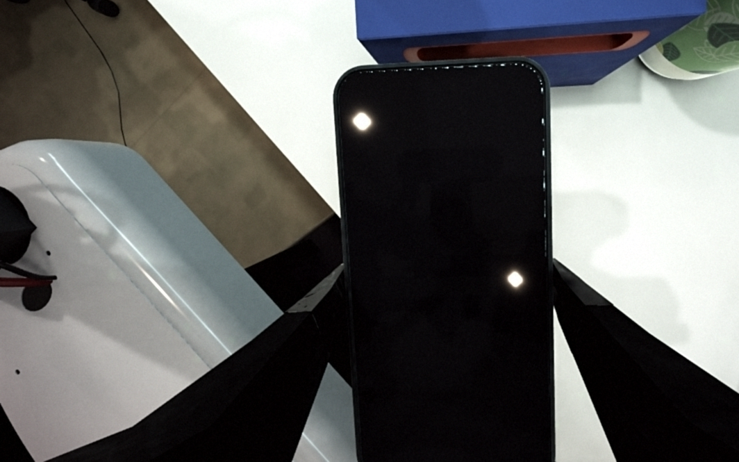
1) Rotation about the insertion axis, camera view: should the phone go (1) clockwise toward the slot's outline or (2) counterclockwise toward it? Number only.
2

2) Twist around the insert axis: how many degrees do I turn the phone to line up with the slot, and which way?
2°, counterclockwise

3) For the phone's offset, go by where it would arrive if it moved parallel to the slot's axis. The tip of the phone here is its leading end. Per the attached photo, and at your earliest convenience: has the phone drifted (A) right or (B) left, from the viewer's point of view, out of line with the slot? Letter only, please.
B

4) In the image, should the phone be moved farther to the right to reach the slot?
Yes

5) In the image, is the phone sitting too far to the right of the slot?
No

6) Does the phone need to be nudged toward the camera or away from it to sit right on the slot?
Away from it

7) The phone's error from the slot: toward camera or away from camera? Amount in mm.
Toward camera, 13.2 mm.

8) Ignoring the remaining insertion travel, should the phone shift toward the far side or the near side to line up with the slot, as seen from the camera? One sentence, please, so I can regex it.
It should shift toward the far side.
